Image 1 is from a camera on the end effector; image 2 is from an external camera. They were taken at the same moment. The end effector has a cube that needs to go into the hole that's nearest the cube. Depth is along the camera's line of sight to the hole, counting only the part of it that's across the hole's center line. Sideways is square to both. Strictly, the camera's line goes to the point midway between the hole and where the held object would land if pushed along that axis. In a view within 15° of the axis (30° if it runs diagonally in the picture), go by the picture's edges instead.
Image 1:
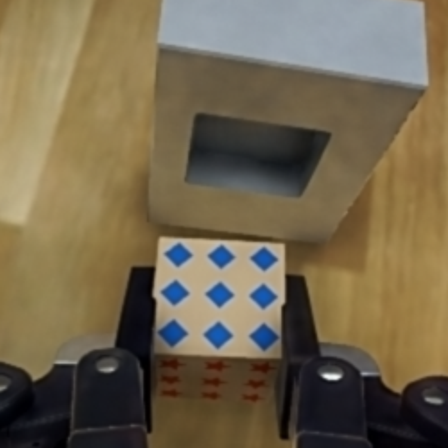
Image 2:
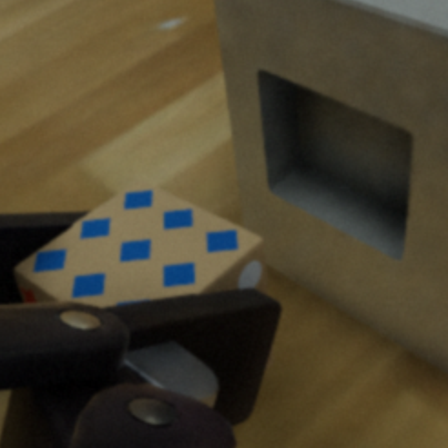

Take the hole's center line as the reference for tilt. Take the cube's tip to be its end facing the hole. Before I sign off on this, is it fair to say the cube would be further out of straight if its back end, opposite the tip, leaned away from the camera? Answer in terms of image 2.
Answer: No

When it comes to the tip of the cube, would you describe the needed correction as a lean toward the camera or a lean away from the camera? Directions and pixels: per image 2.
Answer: Toward

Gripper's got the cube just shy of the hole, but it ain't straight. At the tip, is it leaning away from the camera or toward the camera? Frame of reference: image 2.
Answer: Away

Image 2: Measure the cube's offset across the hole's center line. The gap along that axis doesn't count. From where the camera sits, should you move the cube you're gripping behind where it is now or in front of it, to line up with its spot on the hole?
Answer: In front

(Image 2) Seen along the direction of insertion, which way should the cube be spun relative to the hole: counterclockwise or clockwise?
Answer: It should be spun clockwise.

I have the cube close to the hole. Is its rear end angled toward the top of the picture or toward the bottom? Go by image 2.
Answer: Top
